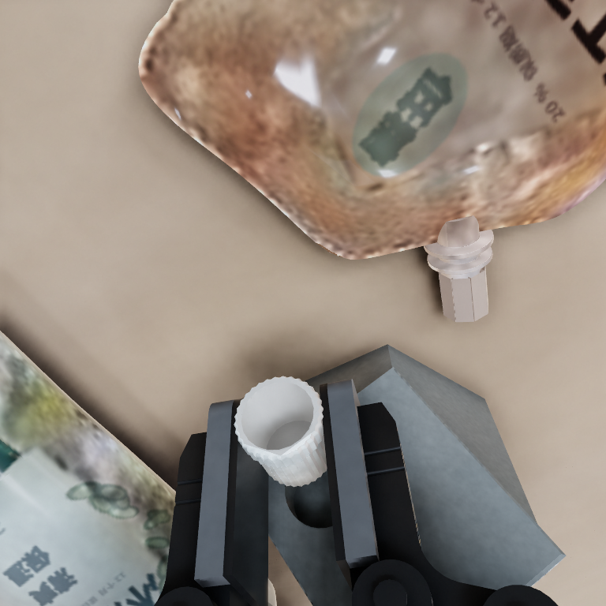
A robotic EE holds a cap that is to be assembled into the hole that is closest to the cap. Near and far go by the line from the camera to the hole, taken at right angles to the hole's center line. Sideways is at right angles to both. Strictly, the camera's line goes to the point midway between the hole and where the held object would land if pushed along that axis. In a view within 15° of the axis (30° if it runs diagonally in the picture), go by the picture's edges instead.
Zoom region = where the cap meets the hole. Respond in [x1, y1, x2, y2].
[220, 380, 420, 580]
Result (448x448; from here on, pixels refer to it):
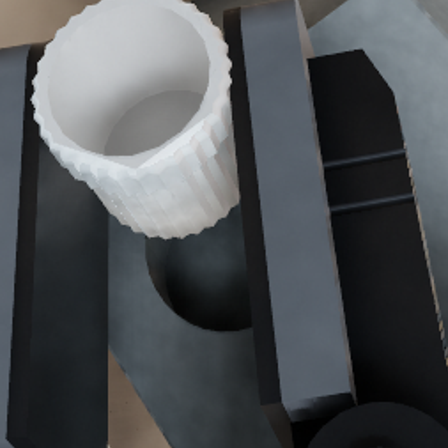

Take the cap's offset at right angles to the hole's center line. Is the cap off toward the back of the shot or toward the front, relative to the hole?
Toward the back

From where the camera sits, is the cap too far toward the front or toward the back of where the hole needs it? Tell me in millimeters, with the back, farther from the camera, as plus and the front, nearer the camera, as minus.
+4.6 mm

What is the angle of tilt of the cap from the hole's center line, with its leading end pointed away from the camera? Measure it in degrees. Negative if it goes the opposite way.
-7

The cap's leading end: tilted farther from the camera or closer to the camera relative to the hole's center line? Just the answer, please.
Closer

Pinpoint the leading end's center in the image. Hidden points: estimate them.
(176,162)

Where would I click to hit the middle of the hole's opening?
(225,245)

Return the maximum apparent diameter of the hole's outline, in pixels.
169 px

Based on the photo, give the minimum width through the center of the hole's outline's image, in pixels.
161 px

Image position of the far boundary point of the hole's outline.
(184,176)

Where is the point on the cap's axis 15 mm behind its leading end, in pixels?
(137,92)

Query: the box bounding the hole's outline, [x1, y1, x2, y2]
[145, 163, 308, 331]

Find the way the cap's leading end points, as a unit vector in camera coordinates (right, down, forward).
[0.22, 0.60, 0.77]

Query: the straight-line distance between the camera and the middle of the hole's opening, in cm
15.0 cm

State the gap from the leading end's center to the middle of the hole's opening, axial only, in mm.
15.6 mm

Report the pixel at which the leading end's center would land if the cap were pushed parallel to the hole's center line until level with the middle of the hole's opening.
(204,208)
